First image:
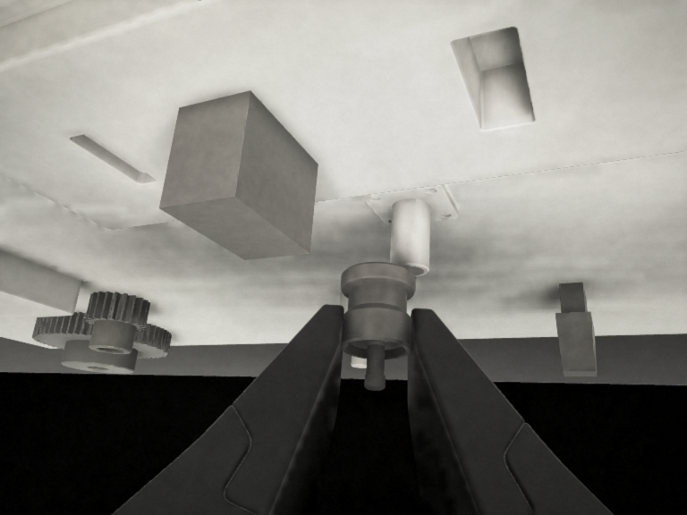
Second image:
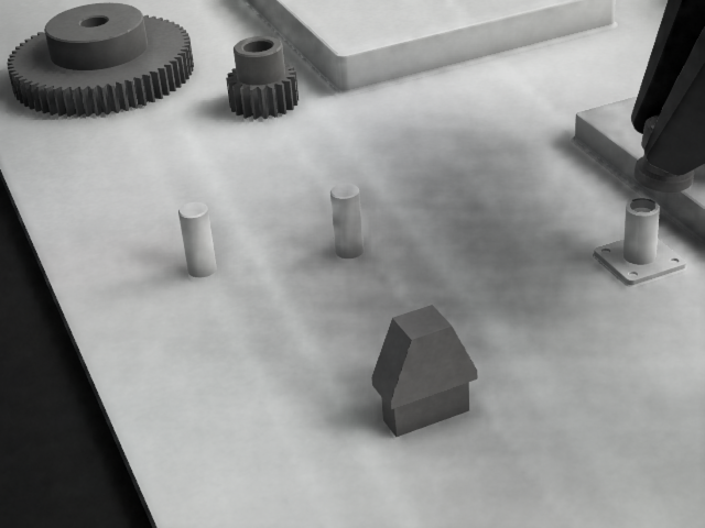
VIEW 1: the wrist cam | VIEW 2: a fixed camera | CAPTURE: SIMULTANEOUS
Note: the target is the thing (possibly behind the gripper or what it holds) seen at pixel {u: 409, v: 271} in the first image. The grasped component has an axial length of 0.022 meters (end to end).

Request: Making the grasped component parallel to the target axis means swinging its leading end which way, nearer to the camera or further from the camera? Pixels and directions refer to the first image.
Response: nearer

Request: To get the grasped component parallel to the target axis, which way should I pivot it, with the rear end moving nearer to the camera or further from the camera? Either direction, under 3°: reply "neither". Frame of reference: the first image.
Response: further

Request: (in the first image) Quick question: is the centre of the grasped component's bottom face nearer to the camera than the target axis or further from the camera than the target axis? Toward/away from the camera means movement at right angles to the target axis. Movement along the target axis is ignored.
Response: nearer

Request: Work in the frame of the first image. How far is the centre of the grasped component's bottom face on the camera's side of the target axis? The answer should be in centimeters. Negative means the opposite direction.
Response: +0.65

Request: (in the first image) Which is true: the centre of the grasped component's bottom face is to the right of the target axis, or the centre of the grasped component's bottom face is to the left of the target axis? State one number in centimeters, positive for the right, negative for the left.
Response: -0.63

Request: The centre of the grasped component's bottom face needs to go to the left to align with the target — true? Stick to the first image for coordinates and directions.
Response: no

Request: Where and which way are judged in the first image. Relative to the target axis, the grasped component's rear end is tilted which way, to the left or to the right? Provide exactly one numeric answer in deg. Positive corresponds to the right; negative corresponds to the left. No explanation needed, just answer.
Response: +1

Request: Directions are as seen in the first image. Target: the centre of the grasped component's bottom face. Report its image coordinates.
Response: (378, 276)

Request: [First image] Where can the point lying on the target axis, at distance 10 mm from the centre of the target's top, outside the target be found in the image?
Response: (408, 317)

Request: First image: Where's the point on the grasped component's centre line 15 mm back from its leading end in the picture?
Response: (375, 350)

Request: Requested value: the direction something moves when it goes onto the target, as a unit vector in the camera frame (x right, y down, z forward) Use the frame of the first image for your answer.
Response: [0.07, -0.94, 0.34]

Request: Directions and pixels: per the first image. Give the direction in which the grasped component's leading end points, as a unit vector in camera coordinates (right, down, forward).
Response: [0.06, -0.90, 0.44]

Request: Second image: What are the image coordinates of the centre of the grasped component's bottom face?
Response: (662, 178)

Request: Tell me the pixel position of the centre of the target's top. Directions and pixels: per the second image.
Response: (642, 206)

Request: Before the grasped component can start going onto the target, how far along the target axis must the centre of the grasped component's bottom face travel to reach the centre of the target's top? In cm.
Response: 0.37 cm

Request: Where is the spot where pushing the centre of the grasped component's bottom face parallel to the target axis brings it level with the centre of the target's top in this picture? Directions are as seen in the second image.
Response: (661, 191)

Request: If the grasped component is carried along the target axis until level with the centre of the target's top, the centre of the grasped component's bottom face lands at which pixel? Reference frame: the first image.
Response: (379, 259)

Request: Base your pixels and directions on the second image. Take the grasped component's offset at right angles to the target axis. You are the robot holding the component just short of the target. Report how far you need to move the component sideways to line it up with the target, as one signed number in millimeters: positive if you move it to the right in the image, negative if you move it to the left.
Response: -4.5 mm

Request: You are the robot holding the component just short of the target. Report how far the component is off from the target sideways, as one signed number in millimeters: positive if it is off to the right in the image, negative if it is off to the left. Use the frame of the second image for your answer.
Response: +4.5 mm
